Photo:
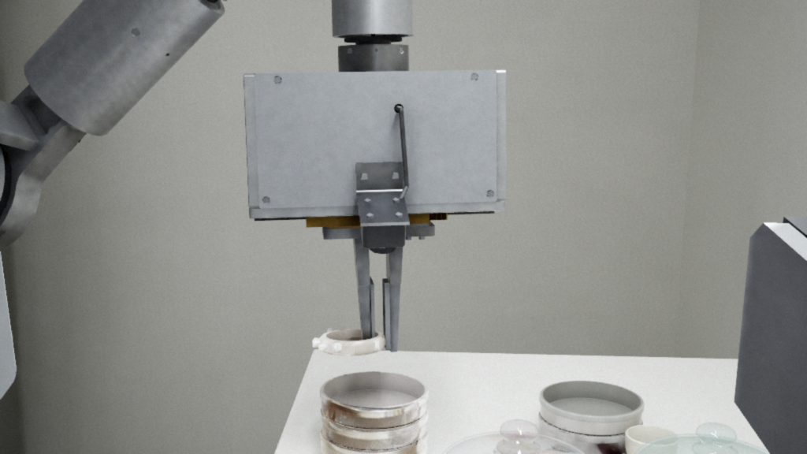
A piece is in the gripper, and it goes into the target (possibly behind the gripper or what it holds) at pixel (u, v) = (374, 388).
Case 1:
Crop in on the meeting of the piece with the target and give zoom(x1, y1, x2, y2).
zoom(240, 234, 460, 454)
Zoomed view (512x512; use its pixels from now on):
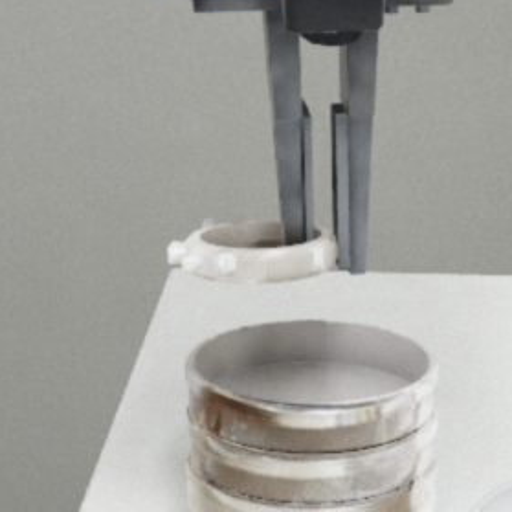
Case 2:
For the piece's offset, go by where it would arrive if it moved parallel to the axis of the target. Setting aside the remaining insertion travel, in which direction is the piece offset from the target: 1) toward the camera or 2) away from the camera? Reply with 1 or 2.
1
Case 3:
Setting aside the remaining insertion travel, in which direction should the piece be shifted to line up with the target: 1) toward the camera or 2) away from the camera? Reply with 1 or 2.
2
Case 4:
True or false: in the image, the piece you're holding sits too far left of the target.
True
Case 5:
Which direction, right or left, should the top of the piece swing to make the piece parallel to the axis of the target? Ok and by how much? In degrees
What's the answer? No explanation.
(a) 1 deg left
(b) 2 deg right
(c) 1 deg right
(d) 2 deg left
b
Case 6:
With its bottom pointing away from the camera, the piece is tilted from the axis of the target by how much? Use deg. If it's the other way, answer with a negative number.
-4
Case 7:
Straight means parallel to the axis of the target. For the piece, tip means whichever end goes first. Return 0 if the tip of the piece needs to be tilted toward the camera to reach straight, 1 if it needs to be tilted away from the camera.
1
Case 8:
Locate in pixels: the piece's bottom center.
(261, 267)
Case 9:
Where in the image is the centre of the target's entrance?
(311, 360)
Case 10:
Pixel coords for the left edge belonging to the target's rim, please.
(192, 359)
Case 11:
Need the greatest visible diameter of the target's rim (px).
235 px
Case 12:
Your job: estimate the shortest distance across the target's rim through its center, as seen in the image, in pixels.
81 px
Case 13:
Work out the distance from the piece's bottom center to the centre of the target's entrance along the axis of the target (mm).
28.8 mm
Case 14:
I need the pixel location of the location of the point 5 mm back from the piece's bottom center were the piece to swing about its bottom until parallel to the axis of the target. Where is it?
(261, 249)
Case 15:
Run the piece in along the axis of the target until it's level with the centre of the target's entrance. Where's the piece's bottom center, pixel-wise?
(260, 371)
